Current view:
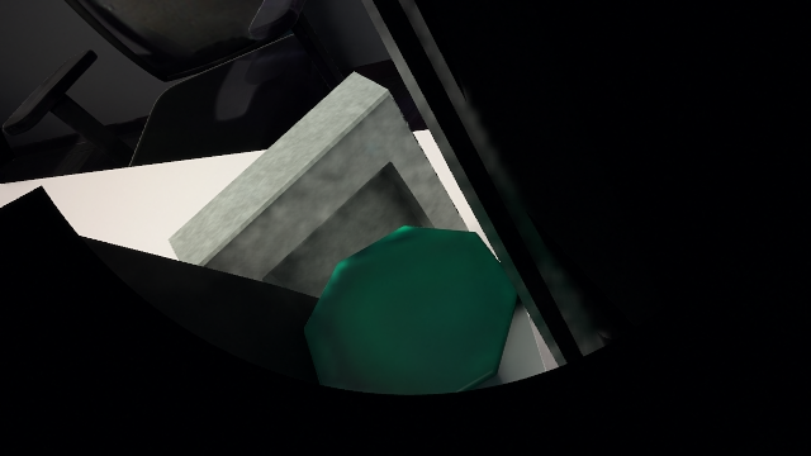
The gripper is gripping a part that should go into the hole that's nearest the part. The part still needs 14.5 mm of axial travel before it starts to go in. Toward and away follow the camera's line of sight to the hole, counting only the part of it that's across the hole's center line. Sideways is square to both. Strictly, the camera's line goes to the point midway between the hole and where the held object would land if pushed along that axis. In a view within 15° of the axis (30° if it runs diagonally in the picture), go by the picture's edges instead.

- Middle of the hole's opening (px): [369, 263]
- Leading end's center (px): [404, 293]
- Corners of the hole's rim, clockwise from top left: [261, 280], [389, 158], [451, 251], [353, 348]
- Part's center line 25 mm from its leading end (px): [450, 383]
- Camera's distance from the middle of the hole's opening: 12.4 cm
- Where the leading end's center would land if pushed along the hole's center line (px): [371, 260]
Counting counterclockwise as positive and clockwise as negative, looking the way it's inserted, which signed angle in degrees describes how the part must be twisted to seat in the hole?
5°
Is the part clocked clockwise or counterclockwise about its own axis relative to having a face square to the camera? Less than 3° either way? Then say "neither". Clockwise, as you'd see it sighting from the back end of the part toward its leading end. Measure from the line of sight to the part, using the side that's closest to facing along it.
Counterclockwise
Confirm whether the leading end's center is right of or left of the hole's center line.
Right
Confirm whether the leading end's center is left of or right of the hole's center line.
Right
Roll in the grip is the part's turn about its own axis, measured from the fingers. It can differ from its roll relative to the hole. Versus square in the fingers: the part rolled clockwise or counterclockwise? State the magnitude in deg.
Clockwise, 6°
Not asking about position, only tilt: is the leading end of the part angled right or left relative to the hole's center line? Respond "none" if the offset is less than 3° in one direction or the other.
Right
